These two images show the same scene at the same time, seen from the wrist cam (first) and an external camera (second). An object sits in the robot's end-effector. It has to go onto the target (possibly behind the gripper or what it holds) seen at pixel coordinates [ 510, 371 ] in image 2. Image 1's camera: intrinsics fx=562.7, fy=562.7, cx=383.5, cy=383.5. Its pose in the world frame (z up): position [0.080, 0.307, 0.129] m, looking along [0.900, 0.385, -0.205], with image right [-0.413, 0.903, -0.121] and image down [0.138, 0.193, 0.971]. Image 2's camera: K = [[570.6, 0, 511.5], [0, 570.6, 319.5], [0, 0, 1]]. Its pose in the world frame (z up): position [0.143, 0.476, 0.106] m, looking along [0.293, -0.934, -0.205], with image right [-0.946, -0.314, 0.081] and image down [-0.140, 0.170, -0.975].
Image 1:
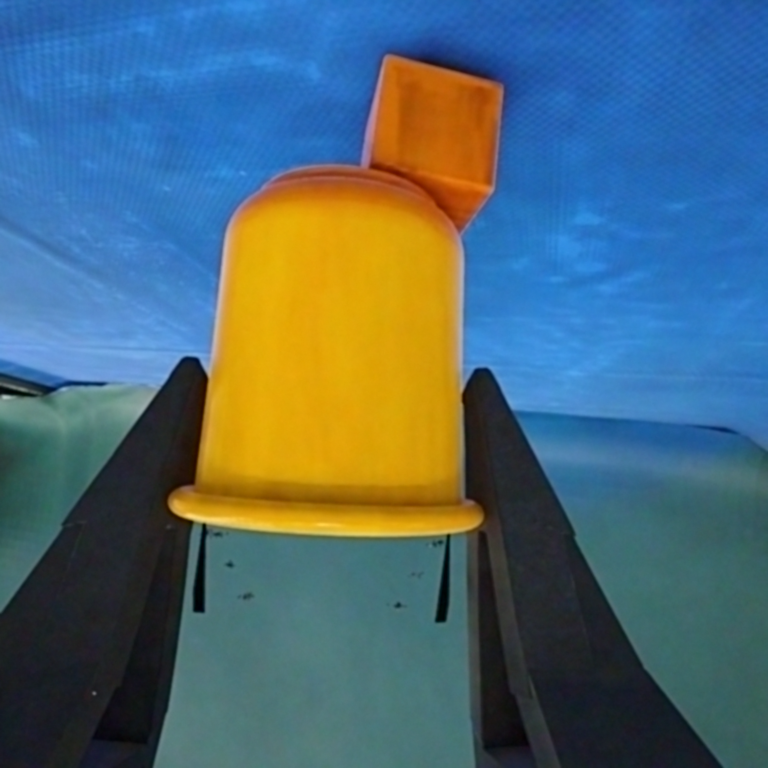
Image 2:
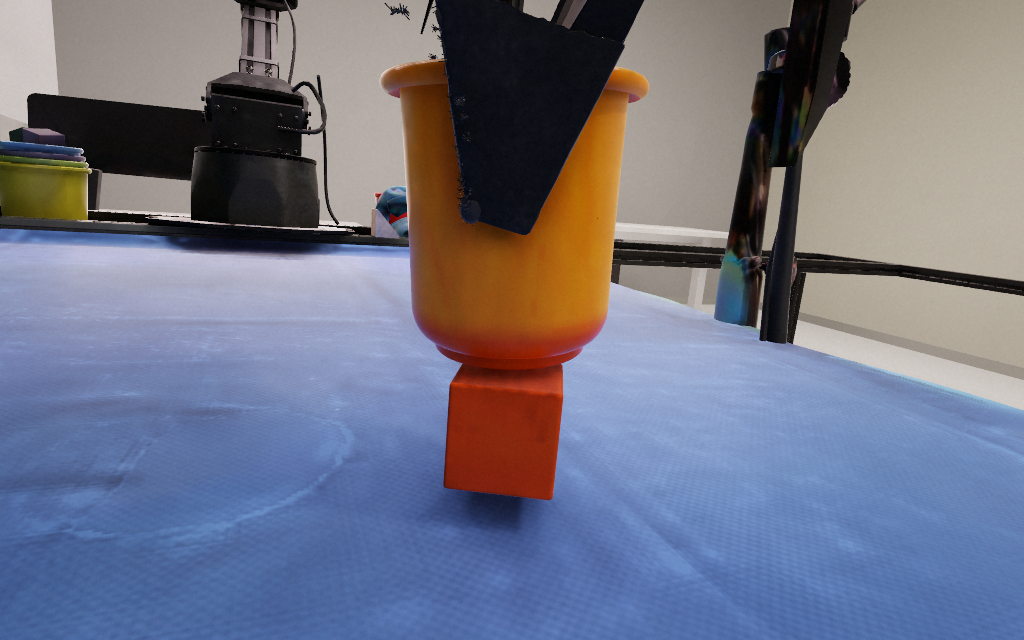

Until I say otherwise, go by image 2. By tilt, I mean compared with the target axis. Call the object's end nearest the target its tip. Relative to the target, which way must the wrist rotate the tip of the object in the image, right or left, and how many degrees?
Left, 3 degrees

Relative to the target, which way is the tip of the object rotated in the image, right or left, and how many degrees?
Right, 3 degrees

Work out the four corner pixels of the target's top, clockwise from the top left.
(466, 352), (563, 362), (564, 395), (447, 383)

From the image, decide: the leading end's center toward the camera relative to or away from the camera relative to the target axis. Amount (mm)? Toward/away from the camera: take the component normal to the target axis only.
Away, 14.6 mm

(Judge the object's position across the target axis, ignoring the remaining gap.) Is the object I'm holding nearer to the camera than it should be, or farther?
It's farther than it should be.

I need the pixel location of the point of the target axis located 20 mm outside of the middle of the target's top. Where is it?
(518, 287)

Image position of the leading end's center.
(509, 343)

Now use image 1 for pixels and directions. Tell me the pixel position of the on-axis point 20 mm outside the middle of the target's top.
(407, 294)

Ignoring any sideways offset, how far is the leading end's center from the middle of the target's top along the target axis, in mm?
3.0 mm

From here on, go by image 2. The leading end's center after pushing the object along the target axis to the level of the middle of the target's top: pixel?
(508, 355)

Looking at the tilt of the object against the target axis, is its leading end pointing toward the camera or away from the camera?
Away

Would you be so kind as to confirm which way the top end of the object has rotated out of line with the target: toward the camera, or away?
Toward

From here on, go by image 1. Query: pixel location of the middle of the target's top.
(417, 207)

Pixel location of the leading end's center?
(349, 211)

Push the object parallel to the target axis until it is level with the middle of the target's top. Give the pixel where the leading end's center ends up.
(350, 198)

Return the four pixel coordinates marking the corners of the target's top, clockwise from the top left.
(368, 162), (496, 190), (456, 243), (351, 222)

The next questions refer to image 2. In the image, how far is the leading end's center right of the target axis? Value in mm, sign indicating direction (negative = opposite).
-1.0

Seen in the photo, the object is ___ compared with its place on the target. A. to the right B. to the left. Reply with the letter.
B

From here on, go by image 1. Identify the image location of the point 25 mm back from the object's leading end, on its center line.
(341, 324)

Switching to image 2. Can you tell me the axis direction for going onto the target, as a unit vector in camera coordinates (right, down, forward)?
[-0.08, 0.98, 0.20]

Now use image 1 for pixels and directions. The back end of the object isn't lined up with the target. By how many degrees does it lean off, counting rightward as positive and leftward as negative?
+4°

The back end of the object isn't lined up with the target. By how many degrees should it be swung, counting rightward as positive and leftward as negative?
-4°

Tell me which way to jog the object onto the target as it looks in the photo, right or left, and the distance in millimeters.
Right, 14.6 millimeters

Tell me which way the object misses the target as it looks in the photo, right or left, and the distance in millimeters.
Left, 14.6 millimeters
